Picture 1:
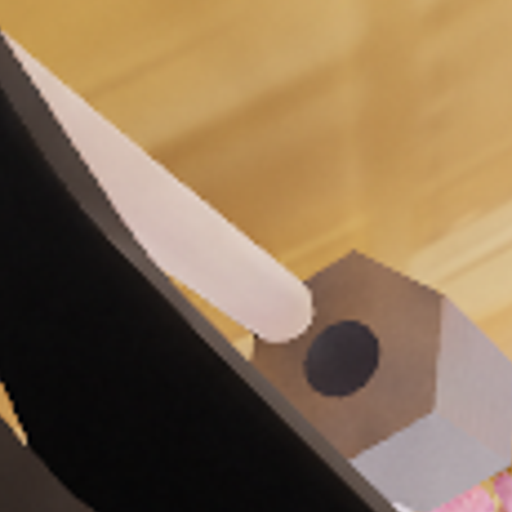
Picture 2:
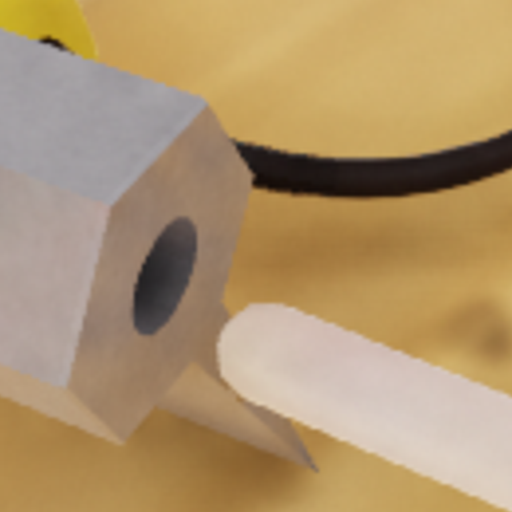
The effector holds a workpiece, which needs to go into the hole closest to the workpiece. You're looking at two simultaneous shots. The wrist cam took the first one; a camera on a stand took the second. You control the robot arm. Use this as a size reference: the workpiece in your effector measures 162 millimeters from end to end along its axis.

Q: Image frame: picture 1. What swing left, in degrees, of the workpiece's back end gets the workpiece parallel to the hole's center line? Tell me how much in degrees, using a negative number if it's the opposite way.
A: 0

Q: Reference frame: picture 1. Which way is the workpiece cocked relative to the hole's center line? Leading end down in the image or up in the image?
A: Down

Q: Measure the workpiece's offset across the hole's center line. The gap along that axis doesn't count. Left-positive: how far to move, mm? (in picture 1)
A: -3.6 mm

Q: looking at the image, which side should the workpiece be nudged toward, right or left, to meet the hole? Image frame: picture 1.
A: right

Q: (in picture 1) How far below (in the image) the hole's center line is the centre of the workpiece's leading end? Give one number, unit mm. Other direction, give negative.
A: -5.7

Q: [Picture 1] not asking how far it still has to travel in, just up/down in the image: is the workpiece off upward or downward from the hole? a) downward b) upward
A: b

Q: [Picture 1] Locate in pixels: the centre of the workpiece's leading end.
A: (292,318)

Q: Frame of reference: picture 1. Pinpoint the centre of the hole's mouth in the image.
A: (341,358)

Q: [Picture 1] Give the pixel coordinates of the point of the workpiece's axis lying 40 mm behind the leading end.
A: (120,182)

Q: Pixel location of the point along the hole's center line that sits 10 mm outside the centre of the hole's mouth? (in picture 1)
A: (310,337)

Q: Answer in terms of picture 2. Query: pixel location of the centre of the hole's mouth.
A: (165,276)

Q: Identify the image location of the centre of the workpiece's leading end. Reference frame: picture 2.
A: (226,335)

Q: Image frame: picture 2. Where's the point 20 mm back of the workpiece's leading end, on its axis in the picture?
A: (460,435)

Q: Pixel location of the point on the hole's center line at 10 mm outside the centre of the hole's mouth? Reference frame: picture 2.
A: (281,321)

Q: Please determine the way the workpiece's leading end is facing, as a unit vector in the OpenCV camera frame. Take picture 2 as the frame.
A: [-0.86, -0.36, 0.35]

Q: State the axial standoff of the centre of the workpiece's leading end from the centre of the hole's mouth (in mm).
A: 3.9 mm

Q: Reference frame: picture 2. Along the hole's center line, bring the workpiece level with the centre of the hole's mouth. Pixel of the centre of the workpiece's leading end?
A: (183,318)

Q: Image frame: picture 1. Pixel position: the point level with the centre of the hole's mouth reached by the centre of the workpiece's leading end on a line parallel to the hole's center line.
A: (304,327)

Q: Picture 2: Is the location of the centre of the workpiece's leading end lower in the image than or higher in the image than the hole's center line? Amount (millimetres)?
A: Lower, 2.5 mm

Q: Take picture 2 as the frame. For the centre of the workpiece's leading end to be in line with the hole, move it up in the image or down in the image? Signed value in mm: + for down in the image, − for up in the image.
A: -2.5

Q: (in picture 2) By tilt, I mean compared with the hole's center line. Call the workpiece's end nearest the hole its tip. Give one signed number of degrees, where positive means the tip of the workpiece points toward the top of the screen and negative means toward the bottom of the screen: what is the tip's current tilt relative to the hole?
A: 2

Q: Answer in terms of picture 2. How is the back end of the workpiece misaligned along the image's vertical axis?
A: Tilted down
